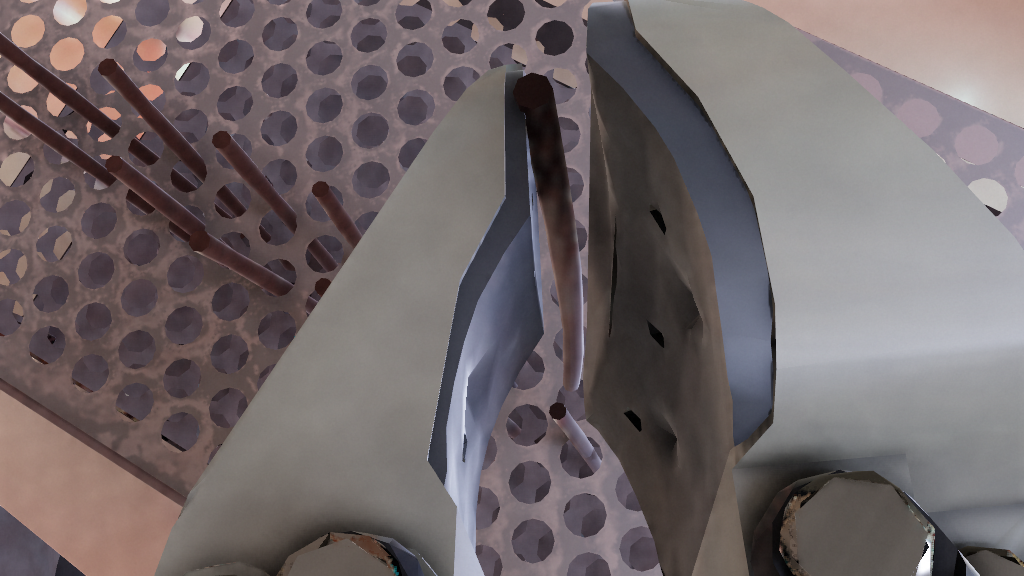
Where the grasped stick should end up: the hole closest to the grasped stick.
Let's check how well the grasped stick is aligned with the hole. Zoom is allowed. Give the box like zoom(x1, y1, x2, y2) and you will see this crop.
zoom(520, 340, 630, 450)
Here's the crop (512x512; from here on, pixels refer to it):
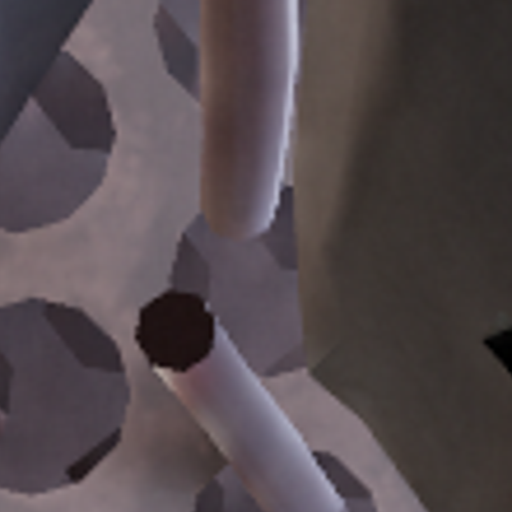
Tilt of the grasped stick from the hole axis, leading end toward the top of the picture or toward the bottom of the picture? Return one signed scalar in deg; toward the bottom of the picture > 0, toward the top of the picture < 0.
1
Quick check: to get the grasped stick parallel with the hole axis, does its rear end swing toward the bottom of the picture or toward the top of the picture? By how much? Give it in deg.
Down, 1 degree
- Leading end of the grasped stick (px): [239, 204]
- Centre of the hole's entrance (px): [267, 278]
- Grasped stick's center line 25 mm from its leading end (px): [220, 58]
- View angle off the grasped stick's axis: 11 degrees
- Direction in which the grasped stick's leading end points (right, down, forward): [0.07, 0.27, 0.96]
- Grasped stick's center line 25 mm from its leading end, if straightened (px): [170, 71]
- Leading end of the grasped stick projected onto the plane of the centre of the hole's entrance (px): [282, 285]
